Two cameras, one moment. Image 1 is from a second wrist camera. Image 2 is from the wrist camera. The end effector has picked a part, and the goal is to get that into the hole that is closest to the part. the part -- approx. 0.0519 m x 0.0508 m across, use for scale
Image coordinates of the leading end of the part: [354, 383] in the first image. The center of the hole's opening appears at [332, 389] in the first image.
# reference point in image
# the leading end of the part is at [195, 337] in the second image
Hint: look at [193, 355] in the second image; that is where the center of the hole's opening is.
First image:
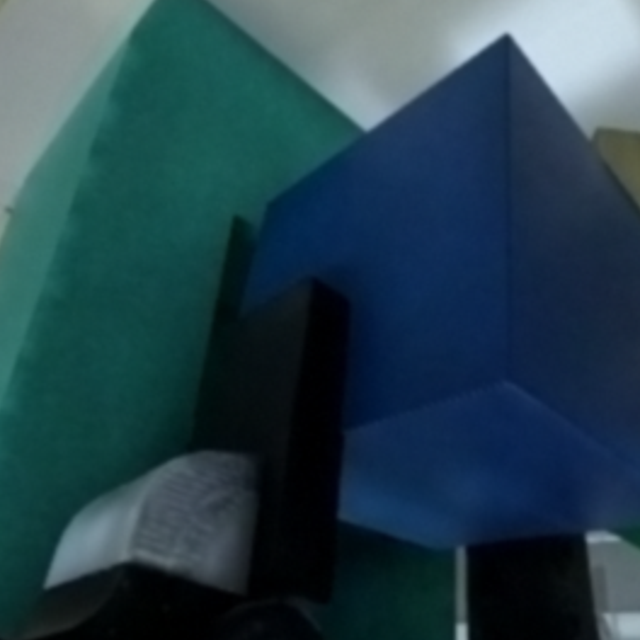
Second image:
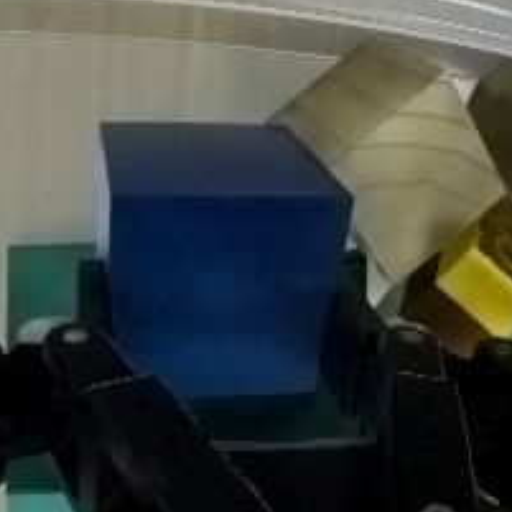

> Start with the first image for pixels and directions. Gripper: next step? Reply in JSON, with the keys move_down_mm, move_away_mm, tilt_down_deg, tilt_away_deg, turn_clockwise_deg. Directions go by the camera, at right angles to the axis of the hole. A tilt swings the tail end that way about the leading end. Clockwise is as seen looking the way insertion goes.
{"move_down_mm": -0.4, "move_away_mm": 0.2, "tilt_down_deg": 0, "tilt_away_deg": 0, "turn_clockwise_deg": -4}
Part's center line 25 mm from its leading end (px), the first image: [459, 344]
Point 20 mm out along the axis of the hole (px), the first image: [408, 360]
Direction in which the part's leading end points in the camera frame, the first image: [-0.76, 0.27, 0.60]
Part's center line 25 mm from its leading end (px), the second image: [204, 255]
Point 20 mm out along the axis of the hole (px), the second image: [200, 292]
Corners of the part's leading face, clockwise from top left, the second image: [96, 289], [265, 288], [313, 392], [104, 399]
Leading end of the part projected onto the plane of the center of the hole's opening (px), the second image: [193, 356]
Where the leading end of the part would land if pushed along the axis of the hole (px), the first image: [332, 391]
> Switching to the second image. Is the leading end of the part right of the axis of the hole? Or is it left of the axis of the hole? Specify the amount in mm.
0.2 mm right
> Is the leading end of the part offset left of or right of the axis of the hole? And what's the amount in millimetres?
0.2 mm right
